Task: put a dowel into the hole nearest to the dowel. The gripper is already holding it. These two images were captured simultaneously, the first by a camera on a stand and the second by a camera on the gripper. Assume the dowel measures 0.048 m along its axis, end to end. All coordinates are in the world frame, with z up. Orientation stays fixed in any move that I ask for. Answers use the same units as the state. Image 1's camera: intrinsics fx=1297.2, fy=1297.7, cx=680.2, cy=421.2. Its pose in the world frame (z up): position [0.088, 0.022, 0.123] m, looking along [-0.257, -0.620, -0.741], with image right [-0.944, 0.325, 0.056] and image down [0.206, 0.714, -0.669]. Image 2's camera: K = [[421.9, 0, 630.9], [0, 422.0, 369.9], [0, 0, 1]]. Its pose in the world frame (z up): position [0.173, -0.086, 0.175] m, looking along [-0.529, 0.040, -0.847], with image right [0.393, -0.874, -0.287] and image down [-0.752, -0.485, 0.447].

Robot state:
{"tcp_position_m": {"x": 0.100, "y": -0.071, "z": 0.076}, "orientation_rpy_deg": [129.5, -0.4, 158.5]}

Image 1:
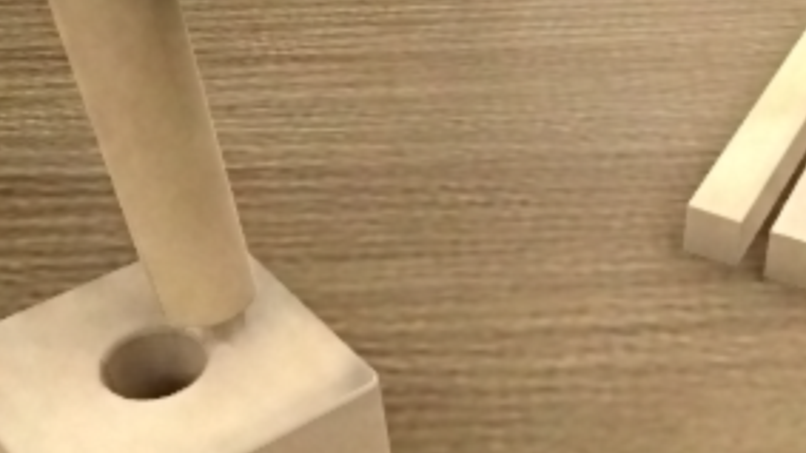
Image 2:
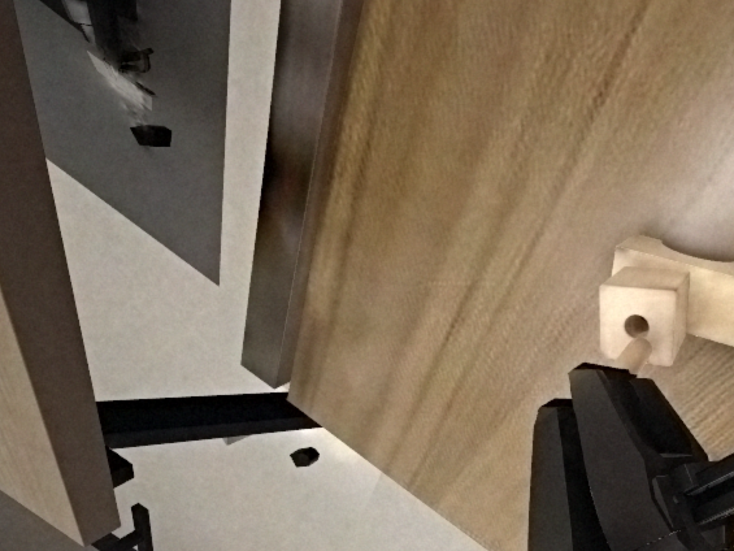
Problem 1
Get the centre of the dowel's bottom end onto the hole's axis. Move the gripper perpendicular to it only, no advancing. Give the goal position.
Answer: {"x": 0.106, "y": -0.066, "z": 0.076}
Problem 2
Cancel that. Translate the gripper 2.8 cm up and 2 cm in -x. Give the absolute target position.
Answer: {"x": 0.080, "y": -0.071, "z": 0.104}
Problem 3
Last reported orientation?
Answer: [129.5, -0.4, 158.5]
